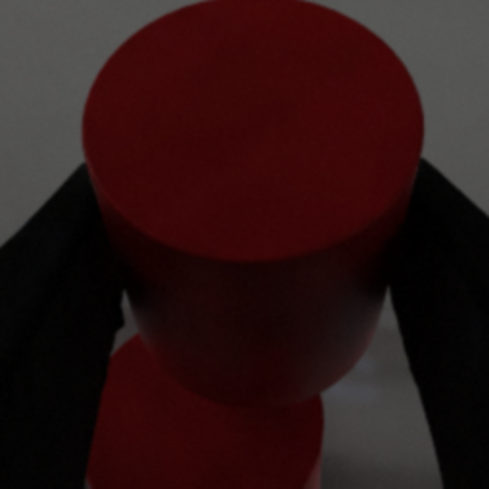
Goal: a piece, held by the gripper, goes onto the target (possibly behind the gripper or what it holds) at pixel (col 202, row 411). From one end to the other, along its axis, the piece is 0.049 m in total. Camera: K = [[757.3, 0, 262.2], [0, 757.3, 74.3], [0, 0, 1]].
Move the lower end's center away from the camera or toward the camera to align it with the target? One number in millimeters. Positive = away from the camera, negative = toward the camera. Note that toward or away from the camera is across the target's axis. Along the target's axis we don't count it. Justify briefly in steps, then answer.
Lower end at (257, 280), target at (202, 411)
Gap along the axis ≈ 22.5 mm
Pushed straight on, it lands at (258, 354)
Its miss has a component of 52.2 px away from the camera
Scale that way ≈ 4.78 px/mm
Offset = 52.2 / 4.78 = 10.9 mm
Answer: -10.9

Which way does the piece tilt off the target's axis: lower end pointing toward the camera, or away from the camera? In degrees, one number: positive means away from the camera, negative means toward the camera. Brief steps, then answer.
Lower end at (257, 280)
30 mm back along its center line: (254, 187)
If it were straight, that would be at (254, 156)
The difference has a component of 28.3 px toward the camera
At about 4.49 px/mm, that's 28.3 / 4.49 = 6.3 mm
Its top leans asin(6.3 / 30) = 12° that way, so its lower end points away from the camera
Answer: 12

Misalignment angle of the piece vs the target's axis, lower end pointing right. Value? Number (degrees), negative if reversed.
1

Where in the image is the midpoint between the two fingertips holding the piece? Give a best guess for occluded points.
(254, 212)

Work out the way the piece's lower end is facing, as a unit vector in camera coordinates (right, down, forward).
[0.01, 0.67, 0.74]

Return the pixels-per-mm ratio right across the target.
5.4

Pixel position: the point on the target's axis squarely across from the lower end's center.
(194, 338)
